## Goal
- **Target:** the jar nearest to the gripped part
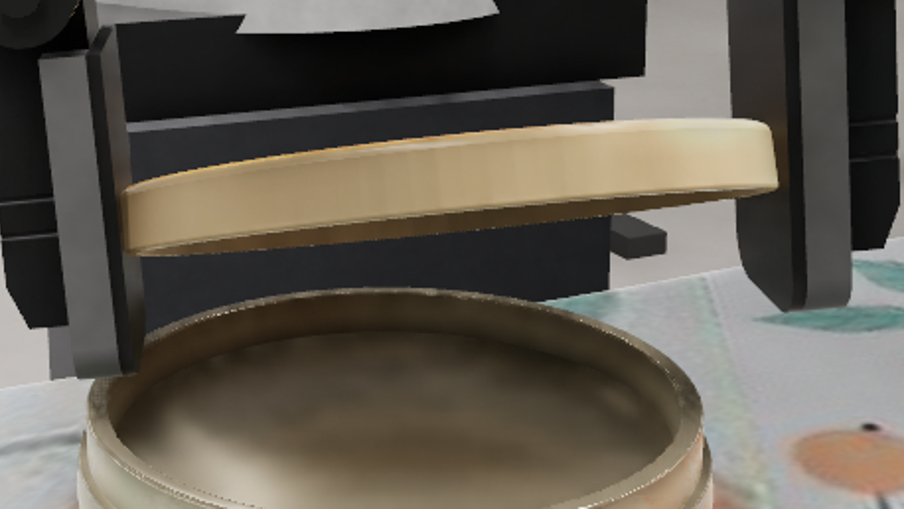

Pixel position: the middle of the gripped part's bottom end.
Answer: (445, 224)
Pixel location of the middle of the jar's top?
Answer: (391, 388)
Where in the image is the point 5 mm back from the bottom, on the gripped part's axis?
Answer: (441, 181)
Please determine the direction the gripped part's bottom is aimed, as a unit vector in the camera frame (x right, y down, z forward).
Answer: [0.10, 0.99, -0.12]
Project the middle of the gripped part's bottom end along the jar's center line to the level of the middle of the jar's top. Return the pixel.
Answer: (444, 384)
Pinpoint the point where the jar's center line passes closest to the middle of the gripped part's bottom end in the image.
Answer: (391, 227)
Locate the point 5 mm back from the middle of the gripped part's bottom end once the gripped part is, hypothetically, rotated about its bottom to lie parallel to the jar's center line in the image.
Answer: (446, 183)
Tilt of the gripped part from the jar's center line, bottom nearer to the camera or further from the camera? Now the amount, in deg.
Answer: 19.2° nearer
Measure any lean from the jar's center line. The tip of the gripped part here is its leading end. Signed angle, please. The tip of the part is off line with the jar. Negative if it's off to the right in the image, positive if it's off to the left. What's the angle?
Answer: -6.3°
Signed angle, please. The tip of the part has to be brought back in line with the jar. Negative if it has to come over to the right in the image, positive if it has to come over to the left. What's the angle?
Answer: 6.3°
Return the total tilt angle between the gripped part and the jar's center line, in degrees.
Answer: 20.2
